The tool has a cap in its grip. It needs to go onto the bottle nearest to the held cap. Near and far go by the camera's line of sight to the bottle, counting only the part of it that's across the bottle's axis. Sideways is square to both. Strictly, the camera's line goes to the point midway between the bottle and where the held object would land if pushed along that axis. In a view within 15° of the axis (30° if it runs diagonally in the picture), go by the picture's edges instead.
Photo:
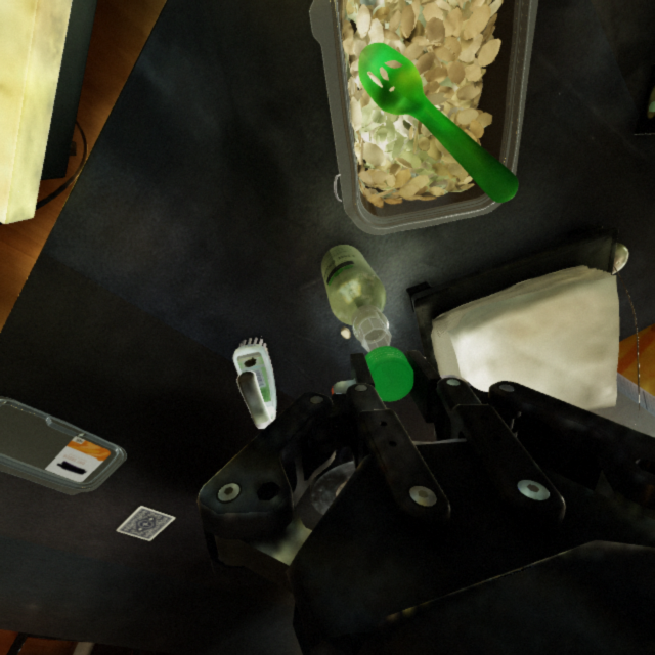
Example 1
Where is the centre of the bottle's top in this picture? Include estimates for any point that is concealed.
(376, 340)
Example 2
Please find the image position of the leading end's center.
(384, 365)
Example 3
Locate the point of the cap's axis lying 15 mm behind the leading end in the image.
(389, 378)
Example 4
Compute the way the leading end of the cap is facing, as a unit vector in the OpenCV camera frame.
[-0.01, -0.31, 0.95]
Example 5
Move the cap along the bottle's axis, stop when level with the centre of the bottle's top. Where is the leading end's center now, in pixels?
(371, 336)
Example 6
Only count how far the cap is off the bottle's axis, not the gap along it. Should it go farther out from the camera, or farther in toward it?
Farther out from the camera, 4.3 mm.
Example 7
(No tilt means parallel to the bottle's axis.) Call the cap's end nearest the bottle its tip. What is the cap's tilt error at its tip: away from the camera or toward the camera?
The tip is off by 12.3° away from the camera.
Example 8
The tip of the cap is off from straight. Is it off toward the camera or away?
away
